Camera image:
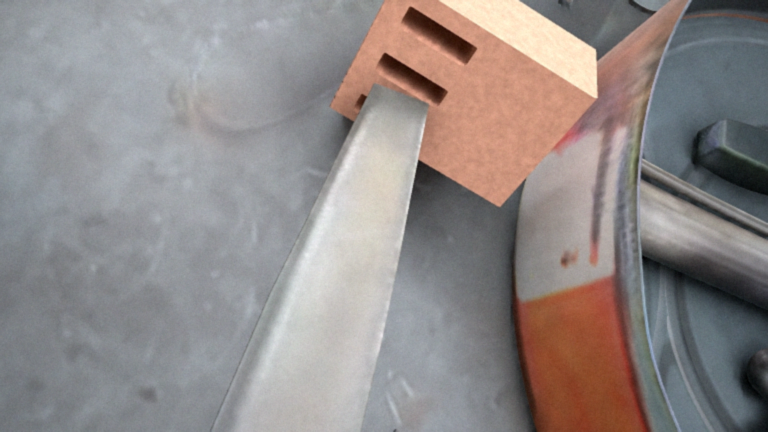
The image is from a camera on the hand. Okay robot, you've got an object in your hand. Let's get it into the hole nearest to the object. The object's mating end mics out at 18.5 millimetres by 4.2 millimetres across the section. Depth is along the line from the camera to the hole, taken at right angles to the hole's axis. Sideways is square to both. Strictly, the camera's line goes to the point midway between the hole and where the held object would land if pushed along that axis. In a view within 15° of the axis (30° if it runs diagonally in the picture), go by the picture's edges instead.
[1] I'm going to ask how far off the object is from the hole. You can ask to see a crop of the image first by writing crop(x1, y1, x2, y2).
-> crop(280, 0, 520, 240)
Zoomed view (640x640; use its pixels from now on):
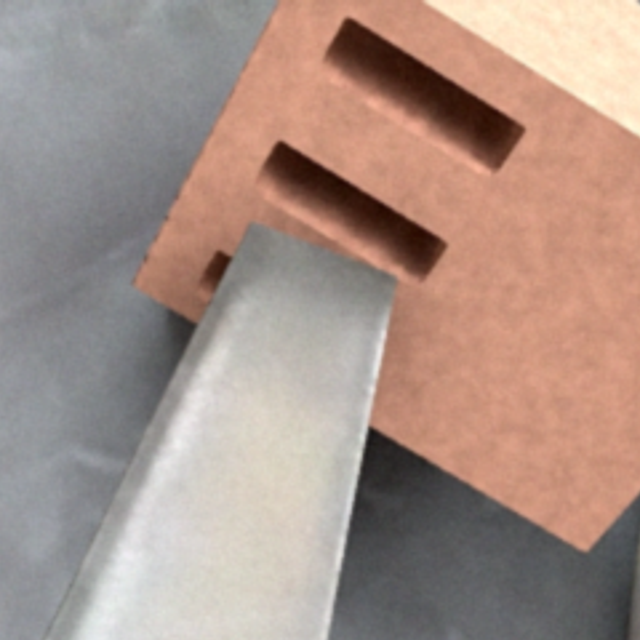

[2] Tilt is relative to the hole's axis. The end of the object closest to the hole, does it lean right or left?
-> It leans left.

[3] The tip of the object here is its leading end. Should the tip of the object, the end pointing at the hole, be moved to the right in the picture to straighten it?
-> Yes

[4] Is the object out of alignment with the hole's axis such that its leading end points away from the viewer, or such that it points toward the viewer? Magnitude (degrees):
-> toward, 1°

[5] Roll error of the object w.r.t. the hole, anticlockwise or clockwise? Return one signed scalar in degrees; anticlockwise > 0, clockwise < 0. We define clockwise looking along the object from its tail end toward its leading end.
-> +9

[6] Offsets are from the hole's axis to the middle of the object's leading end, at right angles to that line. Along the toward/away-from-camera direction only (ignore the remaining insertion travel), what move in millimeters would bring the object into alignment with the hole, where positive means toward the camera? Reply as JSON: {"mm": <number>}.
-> {"mm": 2.7}

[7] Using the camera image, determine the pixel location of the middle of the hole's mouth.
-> [348, 216]

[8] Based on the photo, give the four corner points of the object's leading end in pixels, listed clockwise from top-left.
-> [250, 220], [399, 276], [387, 304], [240, 249]

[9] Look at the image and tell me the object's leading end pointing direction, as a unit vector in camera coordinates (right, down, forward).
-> [0.19, -0.66, 0.73]

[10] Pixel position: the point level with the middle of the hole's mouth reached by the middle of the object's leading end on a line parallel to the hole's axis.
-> [333, 233]

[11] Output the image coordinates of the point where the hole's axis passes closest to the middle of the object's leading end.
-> [334, 245]
